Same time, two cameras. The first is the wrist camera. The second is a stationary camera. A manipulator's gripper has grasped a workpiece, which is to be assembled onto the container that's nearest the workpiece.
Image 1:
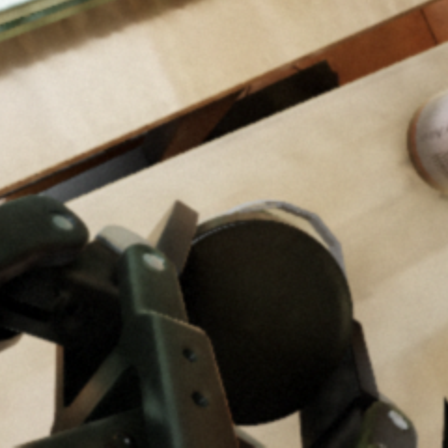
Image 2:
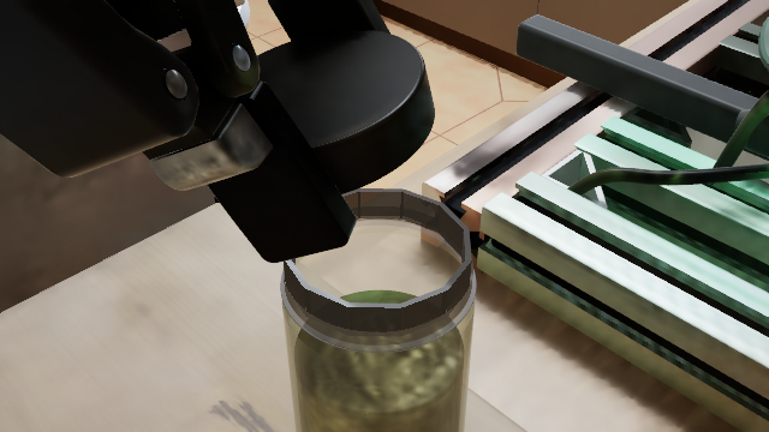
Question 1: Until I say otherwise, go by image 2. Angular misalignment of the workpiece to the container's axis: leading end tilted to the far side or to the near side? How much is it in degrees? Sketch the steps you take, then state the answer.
Leading end at (326, 132)
10 mm back along its center line: (314, 95)
If it were straight, that would be at (324, 94)
The difference has a component of 0.1 px to the near side
At about 2.3 px/mm, that's 0.1 / 2.3 = 0.0 mm
Its tail end leans asin(0.0 / 10) = 0° that way
So: 0°
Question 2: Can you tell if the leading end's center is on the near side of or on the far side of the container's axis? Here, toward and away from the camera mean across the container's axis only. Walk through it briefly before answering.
Image 2: leading end at (326, 132), container at (377, 243)
Image 1: leading end at (245, 309), container at (277, 276)
Let g be the gap along the axis, d the offset away from image 2's camera, and s the offset to the right in image 2
s ≈ -11.1 mm
In image 2 it looks 25.3 mm out along the axis: 0.77 g + 0.64 d + 0.02 s = 25.3
In image 1 it looks -7.1 mm out along the axis: 0.25 g - 0.96 d + 0.15 s = -7.1
Solving: g = 23.4 mm, d = 11.7 mm
So: far side
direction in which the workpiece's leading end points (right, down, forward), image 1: [-0.21, -0.05, 0.98]
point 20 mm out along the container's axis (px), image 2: (376, 173)
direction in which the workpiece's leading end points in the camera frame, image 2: [0.21, 0.76, 0.61]
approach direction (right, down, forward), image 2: [0.00, 0.79, 0.62]
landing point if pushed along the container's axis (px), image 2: (330, 213)
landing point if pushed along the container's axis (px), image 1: (229, 303)
